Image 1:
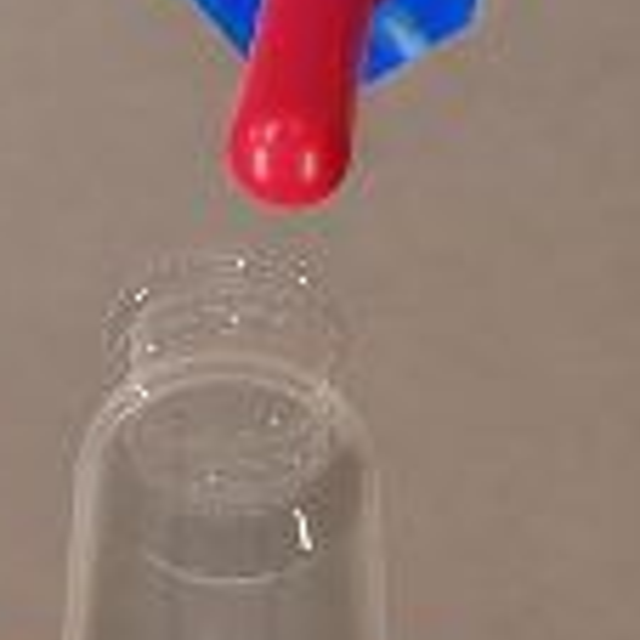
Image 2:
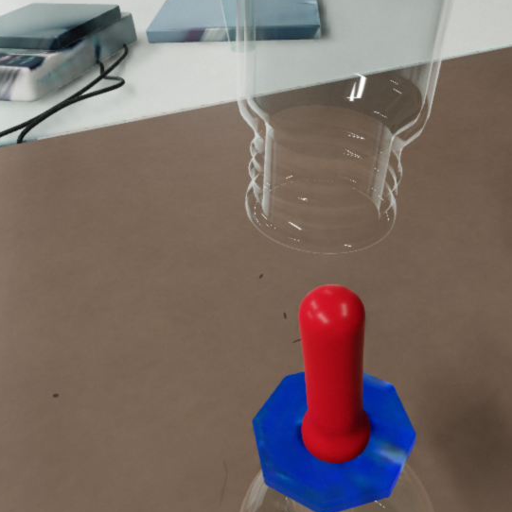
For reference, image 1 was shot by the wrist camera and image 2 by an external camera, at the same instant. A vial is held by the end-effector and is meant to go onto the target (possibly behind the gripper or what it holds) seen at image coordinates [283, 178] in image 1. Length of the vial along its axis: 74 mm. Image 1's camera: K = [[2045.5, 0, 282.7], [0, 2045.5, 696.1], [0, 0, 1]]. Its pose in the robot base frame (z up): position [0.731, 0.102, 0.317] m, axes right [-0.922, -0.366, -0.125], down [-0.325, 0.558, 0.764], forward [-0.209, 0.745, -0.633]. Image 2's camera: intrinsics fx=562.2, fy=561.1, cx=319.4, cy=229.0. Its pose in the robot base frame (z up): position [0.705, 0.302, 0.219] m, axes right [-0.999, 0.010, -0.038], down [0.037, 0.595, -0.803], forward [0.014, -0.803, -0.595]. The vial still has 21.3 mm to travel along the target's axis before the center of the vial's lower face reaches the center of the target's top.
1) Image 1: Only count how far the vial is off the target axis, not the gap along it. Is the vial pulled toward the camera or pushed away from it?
pushed

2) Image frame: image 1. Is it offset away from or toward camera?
Away

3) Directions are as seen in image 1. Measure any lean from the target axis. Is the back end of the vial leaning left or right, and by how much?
Right, 8°
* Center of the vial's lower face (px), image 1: (228, 337)
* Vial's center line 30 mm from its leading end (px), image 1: (226, 573)
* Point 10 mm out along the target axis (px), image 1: (270, 240)
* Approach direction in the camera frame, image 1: [0.13, -0.76, 0.63]
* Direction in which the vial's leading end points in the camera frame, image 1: [-0.01, -0.78, 0.62]
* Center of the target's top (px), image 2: (331, 295)
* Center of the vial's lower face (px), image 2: (320, 211)
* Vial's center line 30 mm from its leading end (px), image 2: (342, 14)
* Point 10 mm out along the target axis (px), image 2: (329, 253)
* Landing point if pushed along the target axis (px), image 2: (324, 309)
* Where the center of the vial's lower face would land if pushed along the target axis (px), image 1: (258, 200)
